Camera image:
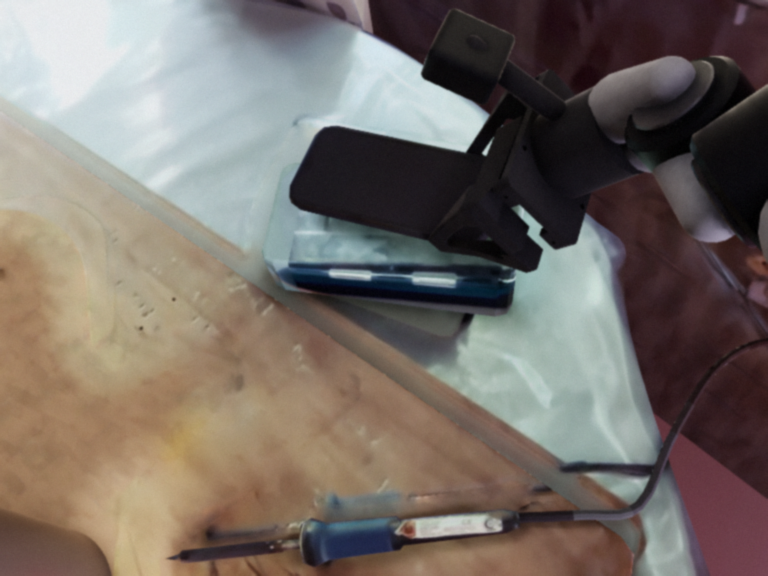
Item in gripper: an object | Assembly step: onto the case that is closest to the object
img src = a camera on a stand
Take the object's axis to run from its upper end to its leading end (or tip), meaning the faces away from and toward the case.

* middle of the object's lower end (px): (399, 187)
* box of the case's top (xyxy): [265, 162, 523, 286]
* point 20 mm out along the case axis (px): (390, 205)
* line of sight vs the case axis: 33 degrees
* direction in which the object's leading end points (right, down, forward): [0.13, 0.46, 0.88]
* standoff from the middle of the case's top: 29 mm
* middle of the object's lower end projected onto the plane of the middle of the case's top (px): (402, 209)
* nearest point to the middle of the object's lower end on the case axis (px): (388, 199)
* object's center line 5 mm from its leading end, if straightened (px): (398, 184)

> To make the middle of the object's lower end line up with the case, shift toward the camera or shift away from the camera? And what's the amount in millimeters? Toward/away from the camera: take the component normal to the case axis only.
toward, 8 mm

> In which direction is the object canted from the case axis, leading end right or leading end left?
right

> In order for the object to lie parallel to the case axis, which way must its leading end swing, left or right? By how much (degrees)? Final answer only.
left, 2 degrees

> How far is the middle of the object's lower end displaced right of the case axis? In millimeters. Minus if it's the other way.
9

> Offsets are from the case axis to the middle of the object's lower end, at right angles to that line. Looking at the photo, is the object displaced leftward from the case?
No

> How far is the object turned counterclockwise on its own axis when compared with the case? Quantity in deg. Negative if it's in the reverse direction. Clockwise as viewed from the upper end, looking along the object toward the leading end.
-13

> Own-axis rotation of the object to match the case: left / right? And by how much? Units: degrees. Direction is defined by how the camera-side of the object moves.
right, 13 degrees
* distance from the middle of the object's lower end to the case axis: 12 mm
